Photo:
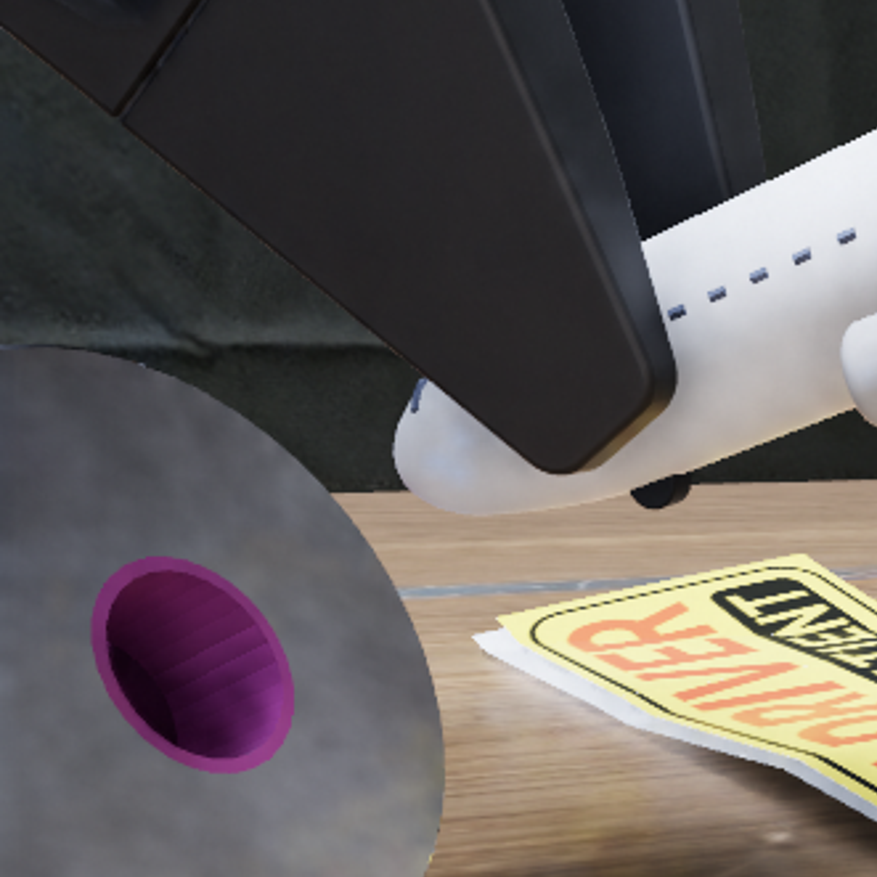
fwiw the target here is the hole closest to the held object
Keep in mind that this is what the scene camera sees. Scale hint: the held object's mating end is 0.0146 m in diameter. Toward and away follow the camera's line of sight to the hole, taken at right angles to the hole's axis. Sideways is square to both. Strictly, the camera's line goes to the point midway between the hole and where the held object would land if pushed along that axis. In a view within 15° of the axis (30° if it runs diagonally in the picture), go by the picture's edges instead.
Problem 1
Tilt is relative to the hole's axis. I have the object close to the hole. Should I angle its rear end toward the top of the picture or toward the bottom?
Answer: Top
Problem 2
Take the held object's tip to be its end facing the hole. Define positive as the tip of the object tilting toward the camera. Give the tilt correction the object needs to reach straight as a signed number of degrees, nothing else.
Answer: 2.7
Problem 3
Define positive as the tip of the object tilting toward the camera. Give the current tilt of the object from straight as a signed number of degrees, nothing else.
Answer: -2.7
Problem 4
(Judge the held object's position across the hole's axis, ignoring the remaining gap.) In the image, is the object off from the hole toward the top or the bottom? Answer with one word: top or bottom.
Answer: top
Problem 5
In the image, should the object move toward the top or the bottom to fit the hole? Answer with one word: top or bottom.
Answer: bottom
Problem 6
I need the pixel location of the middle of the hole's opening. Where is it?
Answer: (199, 664)
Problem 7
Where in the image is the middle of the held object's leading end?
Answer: (408, 471)
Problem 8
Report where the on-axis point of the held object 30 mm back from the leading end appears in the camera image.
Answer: (723, 341)
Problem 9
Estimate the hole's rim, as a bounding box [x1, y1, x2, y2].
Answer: [106, 570, 282, 758]
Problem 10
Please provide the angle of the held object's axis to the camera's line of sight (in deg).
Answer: 52.2°
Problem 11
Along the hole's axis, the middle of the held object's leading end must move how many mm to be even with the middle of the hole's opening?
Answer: 28.4 mm
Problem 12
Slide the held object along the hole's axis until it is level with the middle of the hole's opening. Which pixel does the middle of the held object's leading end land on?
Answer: (175, 599)
